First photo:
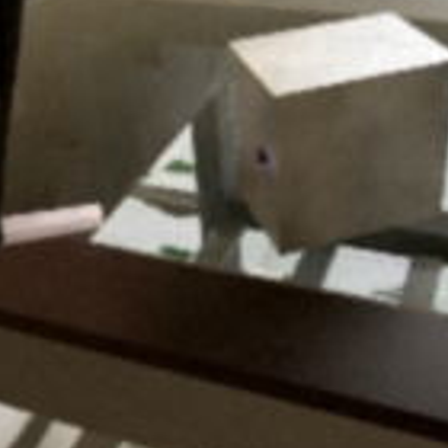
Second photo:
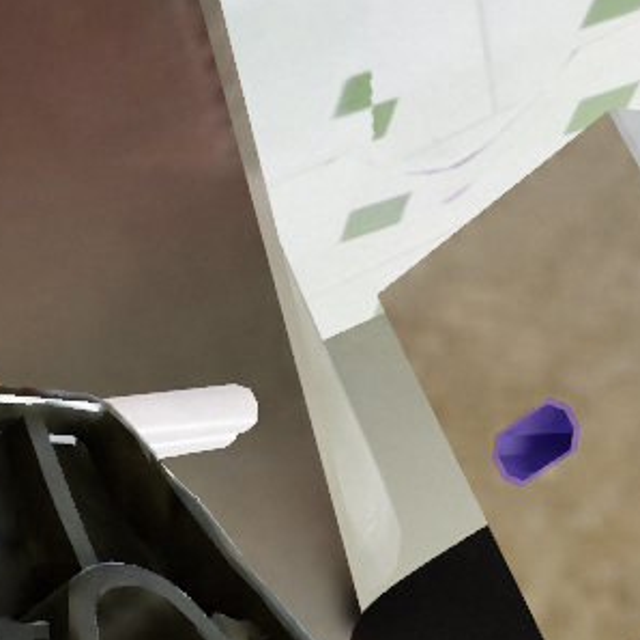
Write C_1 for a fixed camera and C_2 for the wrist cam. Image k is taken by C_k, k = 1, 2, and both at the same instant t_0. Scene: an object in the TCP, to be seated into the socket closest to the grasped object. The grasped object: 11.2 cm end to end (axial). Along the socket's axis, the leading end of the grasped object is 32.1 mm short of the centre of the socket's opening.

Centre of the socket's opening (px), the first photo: (264, 161)
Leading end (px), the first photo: (101, 215)
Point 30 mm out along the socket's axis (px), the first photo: (109, 196)
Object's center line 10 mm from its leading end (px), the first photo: (45, 224)
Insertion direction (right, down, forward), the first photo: [0.95, -0.21, 0.24]
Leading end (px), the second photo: (230, 415)
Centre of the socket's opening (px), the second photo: (535, 442)
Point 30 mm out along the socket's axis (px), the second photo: (275, 455)
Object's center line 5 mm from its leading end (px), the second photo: (181, 422)
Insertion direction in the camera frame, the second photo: [0.73, -0.02, 0.68]
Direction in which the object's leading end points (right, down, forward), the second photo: [0.70, -0.09, 0.71]
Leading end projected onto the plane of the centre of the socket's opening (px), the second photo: (512, 407)
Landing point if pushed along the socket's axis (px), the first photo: (265, 177)
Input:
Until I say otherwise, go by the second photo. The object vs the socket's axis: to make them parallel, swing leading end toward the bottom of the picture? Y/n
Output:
Yes
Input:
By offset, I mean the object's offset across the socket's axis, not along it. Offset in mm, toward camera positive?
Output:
-1.9 mm
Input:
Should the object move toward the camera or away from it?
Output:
toward
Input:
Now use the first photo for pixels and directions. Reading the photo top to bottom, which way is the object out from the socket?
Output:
Toward the bottom
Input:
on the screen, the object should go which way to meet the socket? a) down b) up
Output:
b
